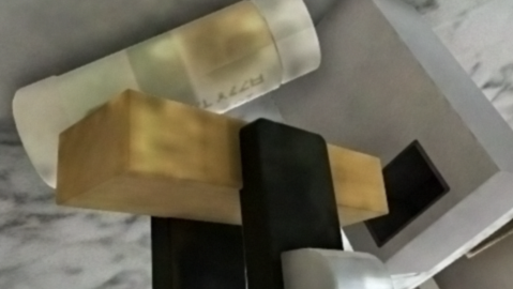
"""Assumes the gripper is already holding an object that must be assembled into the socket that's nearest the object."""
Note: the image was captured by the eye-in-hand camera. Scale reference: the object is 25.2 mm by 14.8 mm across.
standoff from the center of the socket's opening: 0.0304 m
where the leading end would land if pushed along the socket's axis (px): [409, 201]
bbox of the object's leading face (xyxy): [308, 157, 390, 235]
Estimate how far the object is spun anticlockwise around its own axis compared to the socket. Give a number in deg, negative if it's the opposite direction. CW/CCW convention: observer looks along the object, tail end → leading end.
-21
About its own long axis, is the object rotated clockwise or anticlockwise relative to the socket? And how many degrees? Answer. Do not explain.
21° clockwise
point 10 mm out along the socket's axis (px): [378, 192]
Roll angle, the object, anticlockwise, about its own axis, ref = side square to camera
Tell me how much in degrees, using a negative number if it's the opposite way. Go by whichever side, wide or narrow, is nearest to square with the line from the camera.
23
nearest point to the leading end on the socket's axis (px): [334, 189]
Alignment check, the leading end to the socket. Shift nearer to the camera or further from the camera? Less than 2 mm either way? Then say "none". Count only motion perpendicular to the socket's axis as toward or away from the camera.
further
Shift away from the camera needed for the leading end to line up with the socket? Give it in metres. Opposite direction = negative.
0.0043
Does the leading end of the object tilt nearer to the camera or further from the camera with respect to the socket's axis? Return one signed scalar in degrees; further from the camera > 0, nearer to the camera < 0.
0
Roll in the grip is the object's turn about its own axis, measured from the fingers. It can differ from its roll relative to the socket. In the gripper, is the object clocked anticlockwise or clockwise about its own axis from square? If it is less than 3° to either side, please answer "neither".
neither
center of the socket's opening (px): [397, 194]
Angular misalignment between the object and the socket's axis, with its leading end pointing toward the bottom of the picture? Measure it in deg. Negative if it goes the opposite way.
5
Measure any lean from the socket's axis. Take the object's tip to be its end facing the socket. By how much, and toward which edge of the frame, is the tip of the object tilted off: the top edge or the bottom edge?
5° toward the bottom edge
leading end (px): [346, 197]
